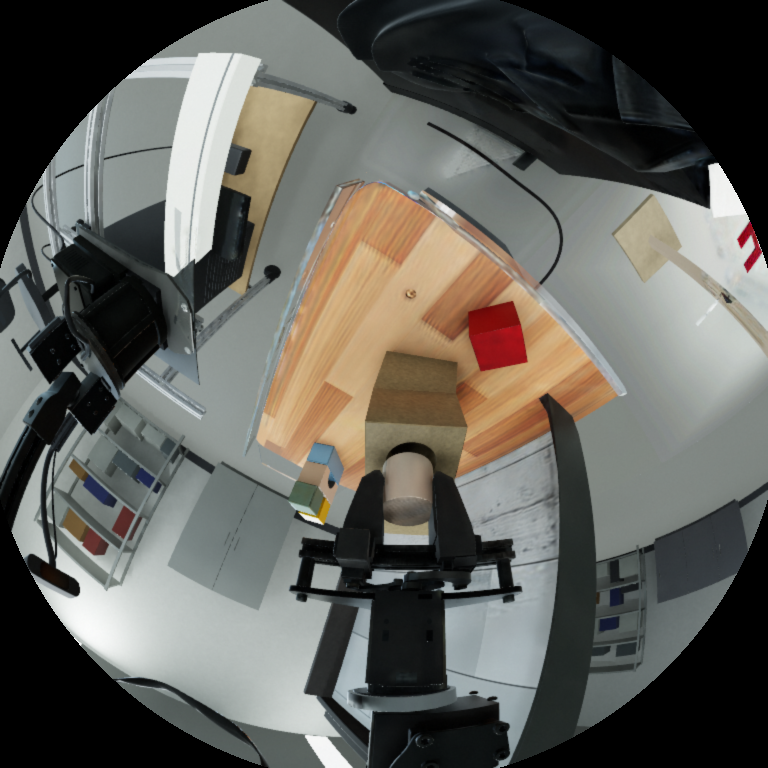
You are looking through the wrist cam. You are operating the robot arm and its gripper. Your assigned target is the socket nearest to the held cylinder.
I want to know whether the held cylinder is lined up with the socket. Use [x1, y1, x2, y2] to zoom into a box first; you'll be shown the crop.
[350, 420, 470, 540]
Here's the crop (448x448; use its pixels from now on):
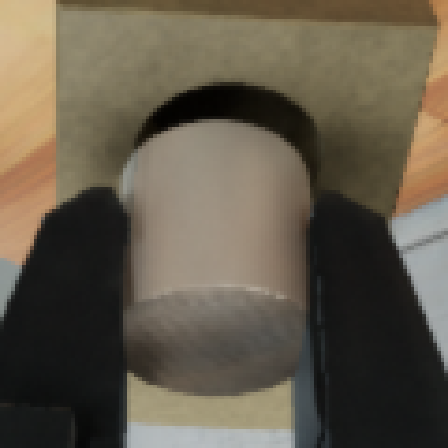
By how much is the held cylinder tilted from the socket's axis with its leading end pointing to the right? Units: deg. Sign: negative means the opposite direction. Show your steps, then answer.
Leading end at [215, 183]
30 mm back along its center line: [215, 346]
If it were straight, that would be at [213, 332]
The difference has a component of 2.2 px to the right
At about 7.55 px/mm, that's 2.2 / 7.55 = 0.3 mm
Its back end leans asin(0.3 / 30) = 1° that way, so its leading end points to the left
Answer: -1
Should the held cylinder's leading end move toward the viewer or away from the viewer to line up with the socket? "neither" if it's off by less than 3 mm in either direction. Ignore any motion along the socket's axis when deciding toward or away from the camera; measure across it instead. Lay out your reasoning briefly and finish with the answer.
Leading end at [215, 183], socket at [228, 158]
Gap along the axis ≈ 3.7 mm
Pushed straight in, it lands at [215, 168]
Its miss has a component of 9.8 px away from the viewer
Scale that way ≈ 4.78 px/mm
Offset = 9.8 / 4.78 = 2.1 mm
Answer: neither
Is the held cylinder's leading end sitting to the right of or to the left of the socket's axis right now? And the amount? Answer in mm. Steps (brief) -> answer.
Leading end at [215, 183], socket at [228, 158]
Gap along the axis ≈ 3.7 mm
Pushed straight in, it lands at [215, 168]
Its miss has a component of 13.4 px to the left
Scale that way ≈ 6.41 px/mm
Offset = 13.4 / 6.41 = 2.1 mm
Answer: 2.1 mm left
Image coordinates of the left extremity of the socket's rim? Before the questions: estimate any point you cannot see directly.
[133, 158]
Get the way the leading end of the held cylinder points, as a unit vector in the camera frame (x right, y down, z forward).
[0.06, -0.51, 0.86]
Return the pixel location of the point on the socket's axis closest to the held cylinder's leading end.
[228, 173]
